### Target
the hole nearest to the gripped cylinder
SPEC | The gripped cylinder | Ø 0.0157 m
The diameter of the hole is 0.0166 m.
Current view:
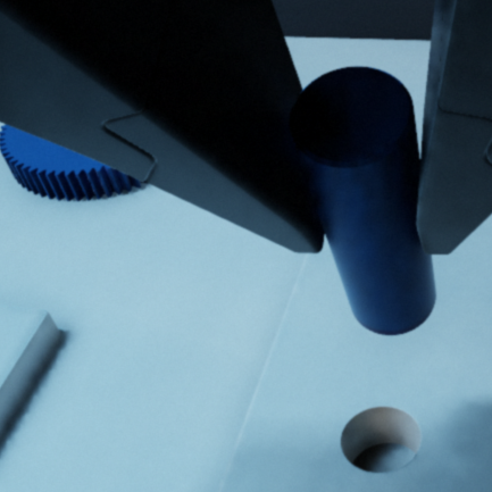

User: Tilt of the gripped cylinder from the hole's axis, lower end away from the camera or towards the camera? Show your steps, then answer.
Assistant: Lower end at (393, 297)
30 mm back along its center line: (370, 201)
If it were straight, that would be at (378, 156)
The difference has a component of 36.2 px towards the camera
At about 4.05 px/mm, that's 36.2 / 4.05 = 8.9 mm
Its tail end leans asin(8.9 / 30) = 17° that way, so its lower end points away from the camera
Final answer: away

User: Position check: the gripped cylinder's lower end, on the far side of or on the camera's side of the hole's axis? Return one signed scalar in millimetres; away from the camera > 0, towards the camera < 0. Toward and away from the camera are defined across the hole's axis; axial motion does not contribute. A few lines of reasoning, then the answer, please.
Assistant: Lower end at (393, 297), hole at (381, 438)
Gap along the axis ≈ 35.2 mm
Pushed straight in, it lands at (405, 414)
Its miss has a component of 20.6 px away from the camera
Scale that way ≈ 3.78 px/mm
Offset = 20.6 / 3.78 = 5.4 mm
Final answer: 5.4

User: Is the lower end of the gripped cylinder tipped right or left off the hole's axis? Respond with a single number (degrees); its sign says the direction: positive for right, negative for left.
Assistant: 4

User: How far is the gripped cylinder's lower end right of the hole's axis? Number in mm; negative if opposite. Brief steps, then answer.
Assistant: Lower end at (393, 297), hole at (381, 438)
Gap along the axis ≈ 35.2 mm
Pushed straight in, it lands at (405, 414)
Its miss has a component of 27.0 px right
Scale that way ≈ 4.7 px/mm
Offset = 27.0 / 4.7 = 5.7 mm
Final answer: 5.7

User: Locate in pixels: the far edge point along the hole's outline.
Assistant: (377, 406)

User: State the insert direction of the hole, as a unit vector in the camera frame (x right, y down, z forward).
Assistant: [0.06, 0.64, 0.77]

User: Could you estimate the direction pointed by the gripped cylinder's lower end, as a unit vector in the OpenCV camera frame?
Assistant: [0.09, 0.37, 0.92]

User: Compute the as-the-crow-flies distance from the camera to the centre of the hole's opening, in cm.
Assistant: 16.8 cm
